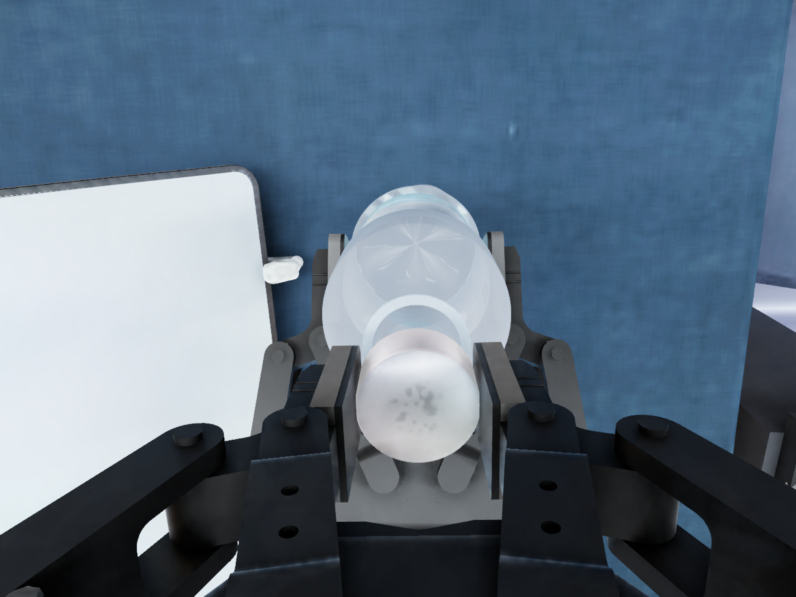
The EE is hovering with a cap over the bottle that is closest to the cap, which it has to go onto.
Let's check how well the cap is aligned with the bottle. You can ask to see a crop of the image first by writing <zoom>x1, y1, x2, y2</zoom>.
<zoom>340, 250, 560, 470</zoom>
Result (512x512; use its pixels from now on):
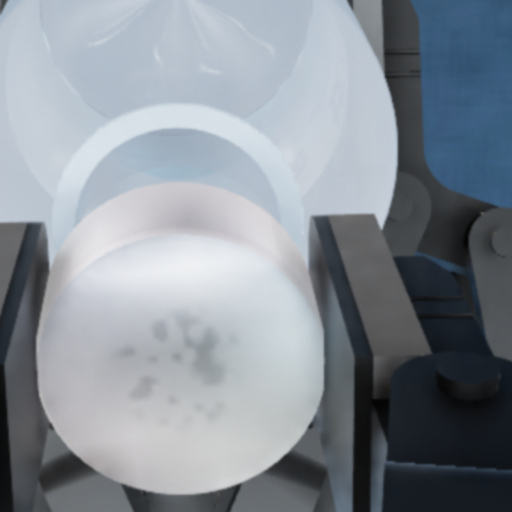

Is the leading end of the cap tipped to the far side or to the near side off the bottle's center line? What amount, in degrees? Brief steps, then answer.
Leading end at (178, 308)
10 mm back along its center line: (179, 348)
If it were straight, that would be at (179, 348)
The difference has a component of 0.6 px to the near side
At about 8.65 px/mm, that's 0.6 / 8.65 = 0.1 mm
Its rear end leans asin(0.1 / 10) = 1° that way, so its leading end points to the far side
Answer: 1° to the far side

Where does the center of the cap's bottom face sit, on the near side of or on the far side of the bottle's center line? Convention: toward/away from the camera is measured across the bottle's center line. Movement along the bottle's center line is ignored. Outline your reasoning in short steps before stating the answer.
Leading end at (178, 308), bottle at (177, 225)
Gap along the axis ≈ 17.9 mm
Pushed straight on, it lands at (178, 246)
Its miss has a component of 21.3 px to the far side
Scale that way ≈ 7.56 px/mm
Offset = 21.3 / 7.56 = 2.8 mm
Answer: Far side
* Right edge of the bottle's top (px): (305, 224)
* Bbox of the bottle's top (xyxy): [50, 104, 304, 340]
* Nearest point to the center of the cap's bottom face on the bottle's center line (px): (177, 285)
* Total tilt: 1°
